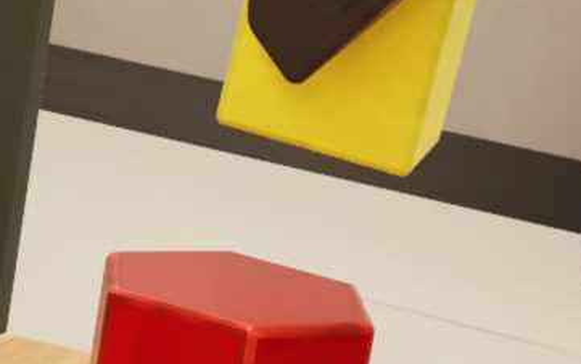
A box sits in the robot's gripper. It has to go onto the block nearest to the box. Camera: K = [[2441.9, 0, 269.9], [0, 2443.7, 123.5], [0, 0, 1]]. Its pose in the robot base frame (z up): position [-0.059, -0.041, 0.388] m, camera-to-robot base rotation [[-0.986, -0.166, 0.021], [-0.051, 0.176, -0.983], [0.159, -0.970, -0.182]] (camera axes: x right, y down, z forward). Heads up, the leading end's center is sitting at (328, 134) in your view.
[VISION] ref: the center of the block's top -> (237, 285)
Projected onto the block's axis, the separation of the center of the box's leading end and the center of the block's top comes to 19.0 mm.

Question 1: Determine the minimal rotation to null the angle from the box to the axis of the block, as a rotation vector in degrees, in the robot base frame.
[2, 5, 0]

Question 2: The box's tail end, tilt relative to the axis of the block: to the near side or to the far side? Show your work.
Leading end at (328, 134)
10 mm back along its center line: (345, 71)
If it were straight, that would be at (339, 69)
The difference has a component of 0.3 px to the near side
At about 1.05 px/mm, that's 0.3 / 1.05 = 0.3 mm
Its tail end leans asin(0.3 / 10) = 2° that way, so its leading end points to the far side
Final answer: near side

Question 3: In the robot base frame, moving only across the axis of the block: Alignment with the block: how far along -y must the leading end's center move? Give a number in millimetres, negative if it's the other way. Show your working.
Move right ≈ -9.5 mm, along [-1.00, -0.01, 0.00]
Move to the far side ≈ -24.5 mm, along [0.01, -1.00, 0.00]
y: -9.5 × -0.01 + -24.5 × -1.0 = 24.6 mm
Final answer: -24.6

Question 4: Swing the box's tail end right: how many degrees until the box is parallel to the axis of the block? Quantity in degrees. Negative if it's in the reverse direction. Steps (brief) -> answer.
Leading end at (328, 134)
10 mm back along its center line: (345, 71)
If it were straight, that would be at (339, 69)
The difference has a component of 5.4 px right
At about 6.71 px/mm, that's 5.4 / 6.71 = 0.8 mm
Its tail end leans asin(0.8 / 10) = 5° that way, so its leading end points left
Final answer: -5

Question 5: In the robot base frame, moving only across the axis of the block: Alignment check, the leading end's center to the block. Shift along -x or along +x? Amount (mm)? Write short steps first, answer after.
Move right ≈ -9.5 mm, along [-1.00, -0.01, 0.00]
Move to the far side ≈ -24.5 mm, along [0.01, -1.00, 0.00]
x: -9.5 × -1.0 + -24.5 × 0.01 = 9.3 mm
Final answer: +x, 9.3 mm

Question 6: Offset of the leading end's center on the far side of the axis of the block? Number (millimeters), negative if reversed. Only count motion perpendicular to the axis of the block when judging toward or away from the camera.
24.5

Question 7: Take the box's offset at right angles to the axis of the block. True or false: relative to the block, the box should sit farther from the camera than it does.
False

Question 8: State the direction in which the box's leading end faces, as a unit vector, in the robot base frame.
[0.08, -0.03, -1.00]

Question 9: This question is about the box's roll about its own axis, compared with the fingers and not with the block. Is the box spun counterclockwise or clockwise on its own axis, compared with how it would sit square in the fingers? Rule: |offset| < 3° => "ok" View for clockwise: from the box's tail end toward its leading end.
counterclockwise

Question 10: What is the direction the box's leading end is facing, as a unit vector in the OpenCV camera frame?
[-0.24, 0.95, 0.21]

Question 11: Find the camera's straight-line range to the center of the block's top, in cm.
34.6 cm

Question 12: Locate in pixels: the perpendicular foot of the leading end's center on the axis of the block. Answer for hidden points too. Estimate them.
(259, 155)

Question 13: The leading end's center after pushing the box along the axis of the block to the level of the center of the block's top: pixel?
(308, 256)
